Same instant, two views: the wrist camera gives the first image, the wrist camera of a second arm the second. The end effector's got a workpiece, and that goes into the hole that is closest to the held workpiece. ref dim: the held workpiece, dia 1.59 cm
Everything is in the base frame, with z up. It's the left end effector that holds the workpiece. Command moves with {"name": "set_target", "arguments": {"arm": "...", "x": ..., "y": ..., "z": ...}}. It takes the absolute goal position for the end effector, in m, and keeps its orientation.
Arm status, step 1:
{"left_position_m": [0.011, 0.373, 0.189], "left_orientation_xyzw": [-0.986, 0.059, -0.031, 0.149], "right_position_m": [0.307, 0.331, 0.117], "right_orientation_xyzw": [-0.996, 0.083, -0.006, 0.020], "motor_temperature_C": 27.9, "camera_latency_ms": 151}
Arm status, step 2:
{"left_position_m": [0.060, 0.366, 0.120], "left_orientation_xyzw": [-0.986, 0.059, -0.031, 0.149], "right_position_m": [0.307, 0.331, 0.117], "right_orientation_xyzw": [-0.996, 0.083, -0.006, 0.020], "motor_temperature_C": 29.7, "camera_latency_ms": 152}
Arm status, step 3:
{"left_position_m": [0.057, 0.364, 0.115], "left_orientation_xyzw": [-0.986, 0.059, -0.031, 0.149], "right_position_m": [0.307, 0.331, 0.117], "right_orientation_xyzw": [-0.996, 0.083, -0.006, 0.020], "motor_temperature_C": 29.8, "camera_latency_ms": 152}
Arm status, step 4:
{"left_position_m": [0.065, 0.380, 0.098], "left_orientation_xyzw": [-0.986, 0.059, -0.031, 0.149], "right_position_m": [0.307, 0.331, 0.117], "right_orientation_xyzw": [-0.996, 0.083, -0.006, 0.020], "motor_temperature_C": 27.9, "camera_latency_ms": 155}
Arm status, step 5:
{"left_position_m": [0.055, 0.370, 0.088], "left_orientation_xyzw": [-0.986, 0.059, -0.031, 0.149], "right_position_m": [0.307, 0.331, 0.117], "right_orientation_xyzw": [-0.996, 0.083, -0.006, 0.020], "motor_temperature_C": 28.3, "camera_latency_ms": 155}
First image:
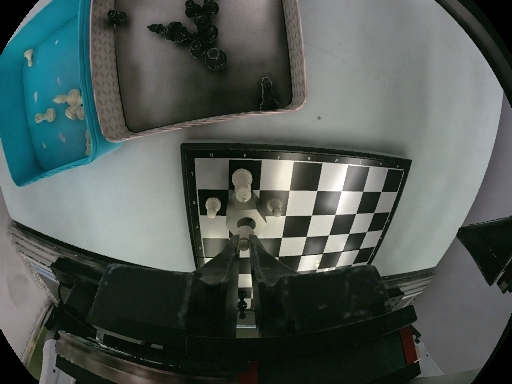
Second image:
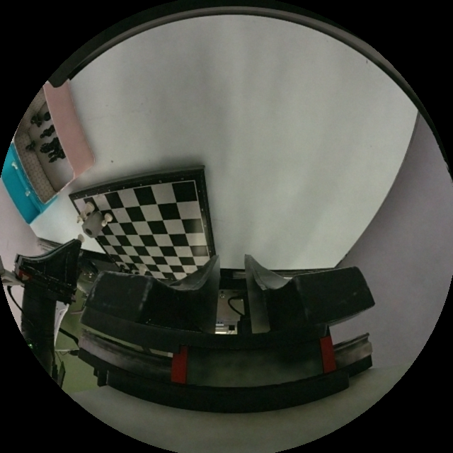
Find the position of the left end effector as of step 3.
[0.057, 0.364, 0.115]
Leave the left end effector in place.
{"name": "set_target", "arguments": {"arm": "left", "x": 0.055, "y": 0.370, "z": 0.088}}
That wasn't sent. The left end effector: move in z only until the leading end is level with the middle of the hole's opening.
{"name": "set_target", "arguments": {"arm": "left", "x": 0.055, "y": 0.370, "z": 0.070}}
